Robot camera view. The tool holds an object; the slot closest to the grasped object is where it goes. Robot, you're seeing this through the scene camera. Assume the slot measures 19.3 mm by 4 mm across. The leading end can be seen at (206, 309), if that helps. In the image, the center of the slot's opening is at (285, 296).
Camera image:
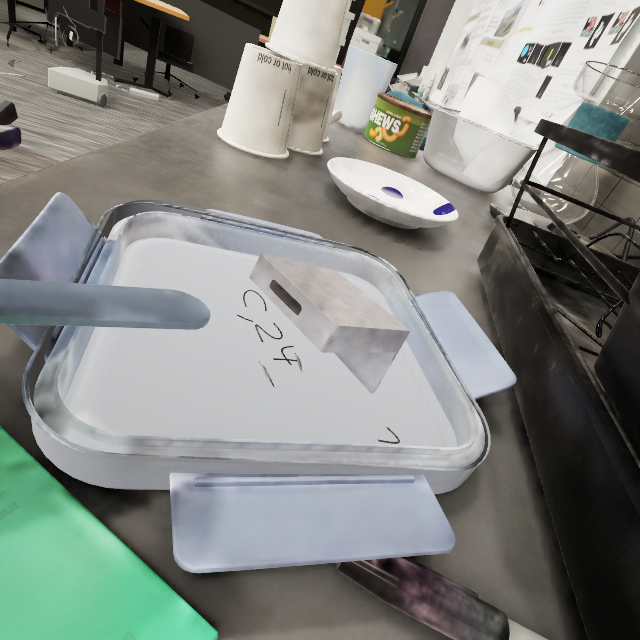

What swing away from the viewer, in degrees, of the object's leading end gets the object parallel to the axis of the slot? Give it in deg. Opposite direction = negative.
5.6

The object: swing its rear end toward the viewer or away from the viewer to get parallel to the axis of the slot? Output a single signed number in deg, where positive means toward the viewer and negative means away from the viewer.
5.6

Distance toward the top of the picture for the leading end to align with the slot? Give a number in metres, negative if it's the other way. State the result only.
0.0071

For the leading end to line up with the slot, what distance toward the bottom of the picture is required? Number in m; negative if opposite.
-0.0071

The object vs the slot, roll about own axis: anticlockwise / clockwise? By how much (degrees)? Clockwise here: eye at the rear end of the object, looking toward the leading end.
Anticlockwise, 1.7°

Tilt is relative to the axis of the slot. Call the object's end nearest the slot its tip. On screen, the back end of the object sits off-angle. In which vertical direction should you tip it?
Up

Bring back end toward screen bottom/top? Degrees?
Toward screen top, 3.6°

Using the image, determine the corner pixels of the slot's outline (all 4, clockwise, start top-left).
(273, 278), (302, 307), (297, 316), (268, 287)

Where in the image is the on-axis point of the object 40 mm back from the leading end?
(48, 306)

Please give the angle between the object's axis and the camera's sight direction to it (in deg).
62.4°

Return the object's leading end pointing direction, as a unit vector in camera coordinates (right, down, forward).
[0.73, 0.00, 0.68]

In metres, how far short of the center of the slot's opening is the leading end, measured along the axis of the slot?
0.0316 m

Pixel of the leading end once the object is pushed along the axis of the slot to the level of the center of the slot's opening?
(283, 316)

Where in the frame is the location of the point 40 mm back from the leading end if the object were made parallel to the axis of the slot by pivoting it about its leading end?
(53, 296)

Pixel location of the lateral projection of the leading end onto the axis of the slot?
(208, 286)
